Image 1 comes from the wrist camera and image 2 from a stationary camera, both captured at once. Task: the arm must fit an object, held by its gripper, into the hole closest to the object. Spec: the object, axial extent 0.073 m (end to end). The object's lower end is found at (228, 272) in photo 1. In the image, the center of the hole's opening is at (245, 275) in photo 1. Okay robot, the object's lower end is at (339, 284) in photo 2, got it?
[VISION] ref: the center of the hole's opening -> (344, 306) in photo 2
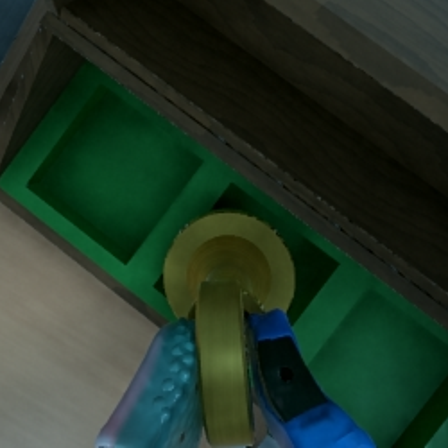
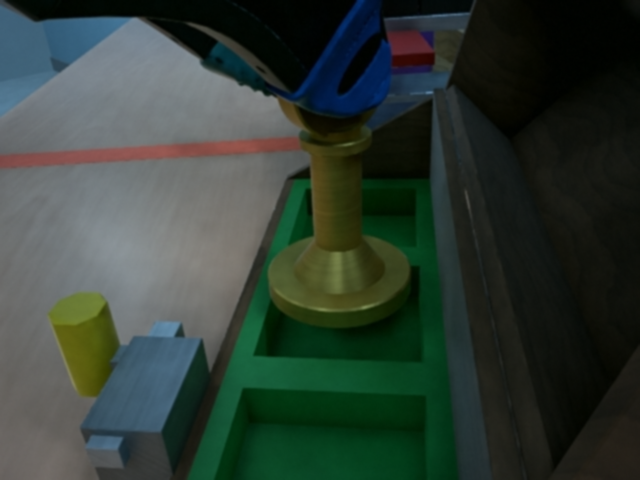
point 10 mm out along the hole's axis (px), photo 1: (246, 285)
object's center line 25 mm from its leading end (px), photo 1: (227, 298)
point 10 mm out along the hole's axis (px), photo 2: (342, 277)
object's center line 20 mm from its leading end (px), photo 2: (337, 223)
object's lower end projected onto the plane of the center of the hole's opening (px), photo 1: (228, 269)
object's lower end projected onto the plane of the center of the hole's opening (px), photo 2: (340, 295)
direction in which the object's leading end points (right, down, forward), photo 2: [0.04, 0.87, 0.50]

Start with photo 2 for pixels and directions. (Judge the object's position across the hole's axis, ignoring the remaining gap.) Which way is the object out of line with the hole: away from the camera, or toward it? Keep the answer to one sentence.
It is out of line away from the camera.

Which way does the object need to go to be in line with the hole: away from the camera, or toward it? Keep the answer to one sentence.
It needs to go toward the camera.
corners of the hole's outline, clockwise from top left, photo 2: (281, 263), (420, 265), (425, 363), (251, 356)
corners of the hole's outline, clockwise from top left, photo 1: (231, 180), (341, 263), (258, 371), (151, 286)
